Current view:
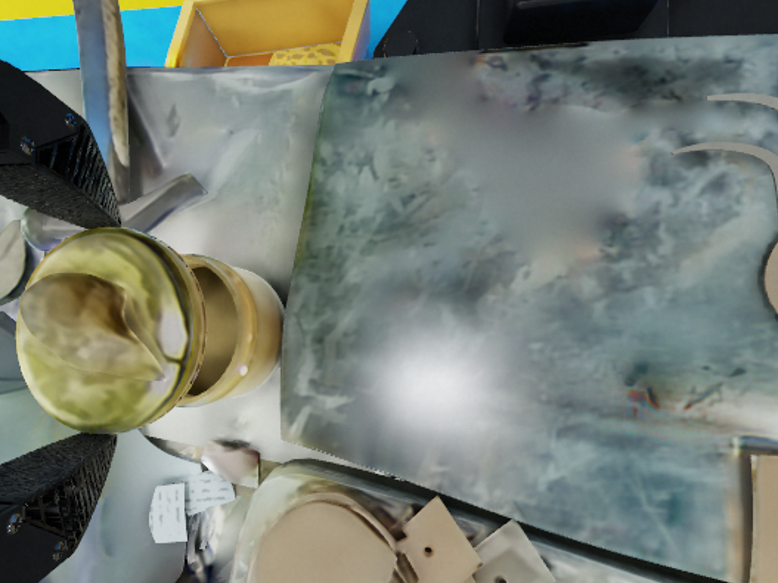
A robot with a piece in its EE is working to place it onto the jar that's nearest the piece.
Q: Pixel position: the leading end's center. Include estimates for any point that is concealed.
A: [115, 329]

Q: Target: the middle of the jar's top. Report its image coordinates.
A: [171, 328]

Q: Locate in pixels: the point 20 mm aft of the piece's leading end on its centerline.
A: [81, 328]

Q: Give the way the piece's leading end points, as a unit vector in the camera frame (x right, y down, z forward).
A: [0.25, 0.07, 0.96]

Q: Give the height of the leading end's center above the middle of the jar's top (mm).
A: 44 mm

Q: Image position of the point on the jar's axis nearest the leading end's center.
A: [115, 326]

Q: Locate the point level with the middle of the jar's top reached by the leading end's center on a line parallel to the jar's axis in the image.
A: [171, 330]

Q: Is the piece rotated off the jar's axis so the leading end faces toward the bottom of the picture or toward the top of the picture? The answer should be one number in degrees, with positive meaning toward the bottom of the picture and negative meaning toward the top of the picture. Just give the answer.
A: -0.7

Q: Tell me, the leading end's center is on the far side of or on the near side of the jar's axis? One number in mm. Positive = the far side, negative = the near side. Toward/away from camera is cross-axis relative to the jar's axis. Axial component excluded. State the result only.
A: 0
